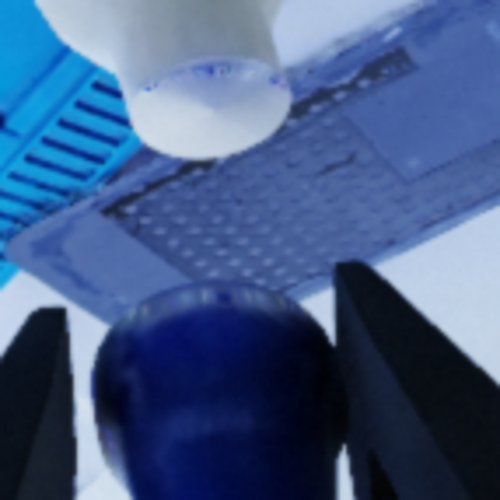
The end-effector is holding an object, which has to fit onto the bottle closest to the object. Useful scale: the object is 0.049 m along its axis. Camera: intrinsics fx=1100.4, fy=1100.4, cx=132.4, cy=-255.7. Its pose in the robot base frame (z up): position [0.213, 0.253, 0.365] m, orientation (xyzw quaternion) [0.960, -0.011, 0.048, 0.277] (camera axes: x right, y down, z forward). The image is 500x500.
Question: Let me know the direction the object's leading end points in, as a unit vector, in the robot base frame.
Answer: [0.03, -0.31, -0.95]
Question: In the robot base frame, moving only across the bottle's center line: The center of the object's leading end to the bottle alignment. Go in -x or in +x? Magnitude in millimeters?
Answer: +x, 3.5 mm
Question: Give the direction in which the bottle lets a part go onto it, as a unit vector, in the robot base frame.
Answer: [0.00, 0.00, -1.00]
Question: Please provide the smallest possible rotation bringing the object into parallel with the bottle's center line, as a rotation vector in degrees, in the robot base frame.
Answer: [18, 2, 0]
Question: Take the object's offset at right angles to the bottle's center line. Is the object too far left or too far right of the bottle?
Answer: left
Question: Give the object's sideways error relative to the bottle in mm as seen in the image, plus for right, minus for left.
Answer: -4.3 mm
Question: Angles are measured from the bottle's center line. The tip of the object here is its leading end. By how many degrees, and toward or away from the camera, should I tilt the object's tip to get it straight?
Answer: 18 degrees, toward the camera.
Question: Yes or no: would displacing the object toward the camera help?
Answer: Yes
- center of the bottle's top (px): [210, 111]
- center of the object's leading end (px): [213, 373]
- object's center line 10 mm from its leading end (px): [229, 469]
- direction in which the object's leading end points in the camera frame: [-0.06, -0.25, 0.97]
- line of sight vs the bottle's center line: 51°
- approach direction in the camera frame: [-0.10, -0.53, 0.84]
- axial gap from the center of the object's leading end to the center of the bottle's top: 25.1 mm
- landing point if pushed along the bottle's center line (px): [177, 145]
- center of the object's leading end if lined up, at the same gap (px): [254, 337]
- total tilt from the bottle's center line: 18°
